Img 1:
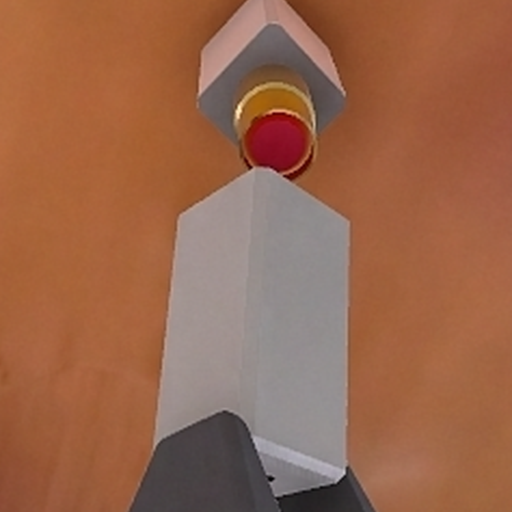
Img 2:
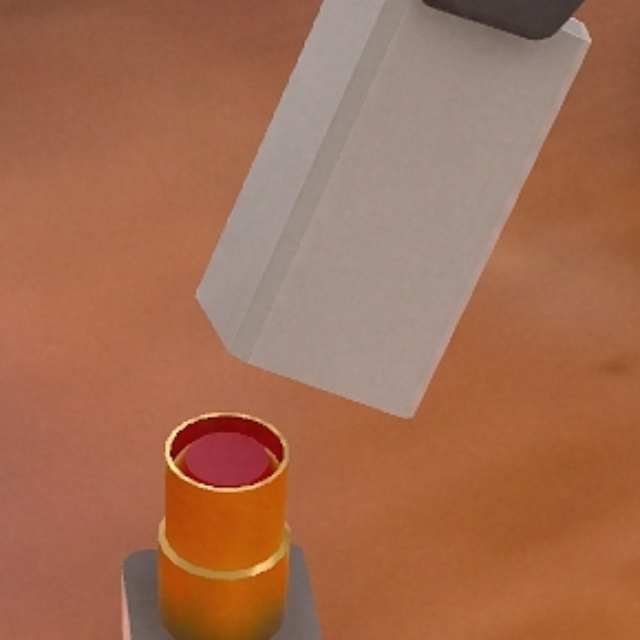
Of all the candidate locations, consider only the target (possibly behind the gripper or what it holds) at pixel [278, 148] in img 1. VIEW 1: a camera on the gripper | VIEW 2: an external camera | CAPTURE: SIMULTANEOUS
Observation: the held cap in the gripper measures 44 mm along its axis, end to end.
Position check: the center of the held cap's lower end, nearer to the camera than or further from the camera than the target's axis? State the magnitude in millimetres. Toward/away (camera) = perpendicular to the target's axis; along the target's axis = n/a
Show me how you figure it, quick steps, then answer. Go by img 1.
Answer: Img 1: leading end at (263, 222), target at (278, 148)
Img 2: leading end at (302, 355), target at (227, 451)
Let g be the gap along the axis, d the offset away from img 1's camera, and s the offset to the right in img 1
s ≈ -3.7 mm
In img 1 it looks 11.2 mm out along the axis: 0.35 g + 0.94 d + 0.03 s = 11.2
In img 2 it looks 10.5 mm out along the axis: 0.76 g + 0.55 d + 0.33 s = 10.5
Solving: g = 9.2 mm, d = 8.6 mm
So: 8.6 mm further
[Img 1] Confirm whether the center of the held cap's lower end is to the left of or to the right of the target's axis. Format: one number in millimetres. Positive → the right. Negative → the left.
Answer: -3.7
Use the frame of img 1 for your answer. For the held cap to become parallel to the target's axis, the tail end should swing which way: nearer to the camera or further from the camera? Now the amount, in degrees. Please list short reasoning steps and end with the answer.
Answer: If it were straight, the held cap would be seen about 25° from end-on
It's seen about 55° from end-on
Its tail end leans 55 - 25 = 30° further from the camera, so its leading end points nearer to the camera
So: 30° nearer
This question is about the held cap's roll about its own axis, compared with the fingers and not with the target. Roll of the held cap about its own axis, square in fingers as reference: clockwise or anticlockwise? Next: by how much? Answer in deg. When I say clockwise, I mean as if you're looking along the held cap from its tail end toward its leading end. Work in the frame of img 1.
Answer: 3° anticlockwise
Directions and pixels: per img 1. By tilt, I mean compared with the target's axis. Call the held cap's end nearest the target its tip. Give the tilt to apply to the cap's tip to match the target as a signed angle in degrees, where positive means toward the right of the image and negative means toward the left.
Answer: -8°
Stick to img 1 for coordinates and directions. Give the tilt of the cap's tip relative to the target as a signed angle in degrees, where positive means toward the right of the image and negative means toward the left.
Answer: +8°
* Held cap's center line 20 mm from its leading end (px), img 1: (256, 330)
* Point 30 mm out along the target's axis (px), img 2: (235, 214)
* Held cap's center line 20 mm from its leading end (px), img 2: (380, 185)
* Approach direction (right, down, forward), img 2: [-0.11, 0.76, 0.64]
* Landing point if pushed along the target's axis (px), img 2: (298, 420)
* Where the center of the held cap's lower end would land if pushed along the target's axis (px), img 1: (261, 199)
